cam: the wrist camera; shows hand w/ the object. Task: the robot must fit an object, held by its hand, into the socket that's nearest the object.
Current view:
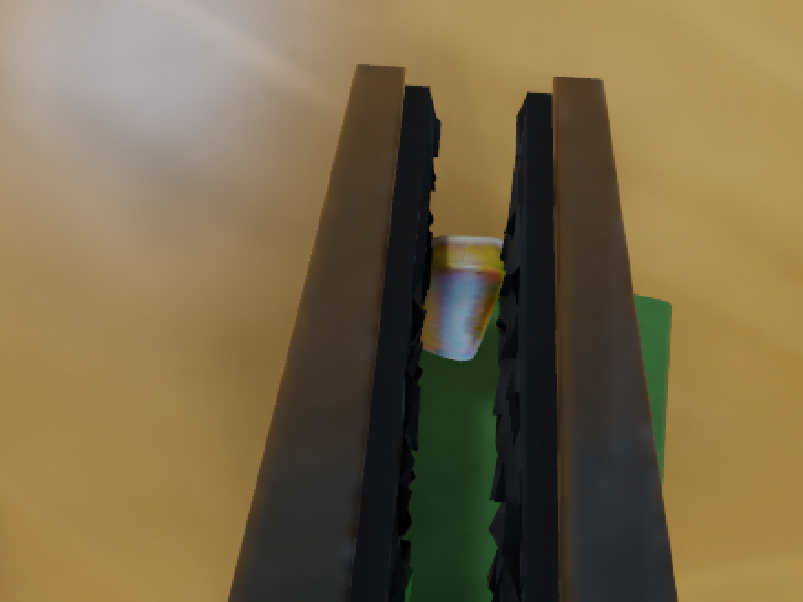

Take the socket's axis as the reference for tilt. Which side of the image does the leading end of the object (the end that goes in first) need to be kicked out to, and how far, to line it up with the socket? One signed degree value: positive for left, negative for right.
4°
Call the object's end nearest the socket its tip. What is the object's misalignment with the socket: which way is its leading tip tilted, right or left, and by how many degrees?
Right, 4 degrees
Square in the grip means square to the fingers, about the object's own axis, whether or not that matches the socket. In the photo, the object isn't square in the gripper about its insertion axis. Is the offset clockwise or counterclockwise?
Clockwise
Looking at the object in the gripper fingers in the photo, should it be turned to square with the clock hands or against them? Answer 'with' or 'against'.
against
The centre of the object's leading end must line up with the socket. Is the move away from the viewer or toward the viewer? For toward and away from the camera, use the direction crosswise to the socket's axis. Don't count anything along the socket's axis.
toward
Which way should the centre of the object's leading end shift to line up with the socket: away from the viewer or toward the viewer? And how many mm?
toward, 8.2 mm
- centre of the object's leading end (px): [446, 348]
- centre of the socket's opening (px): [369, 580]
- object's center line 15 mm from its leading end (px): [471, 248]
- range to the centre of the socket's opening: 16.9 cm
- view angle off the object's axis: 35 degrees
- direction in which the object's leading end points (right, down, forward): [-0.12, 0.68, 0.72]
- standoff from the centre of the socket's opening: 30.2 mm
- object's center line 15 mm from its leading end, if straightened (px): [483, 251]
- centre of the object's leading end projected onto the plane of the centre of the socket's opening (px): [385, 507]
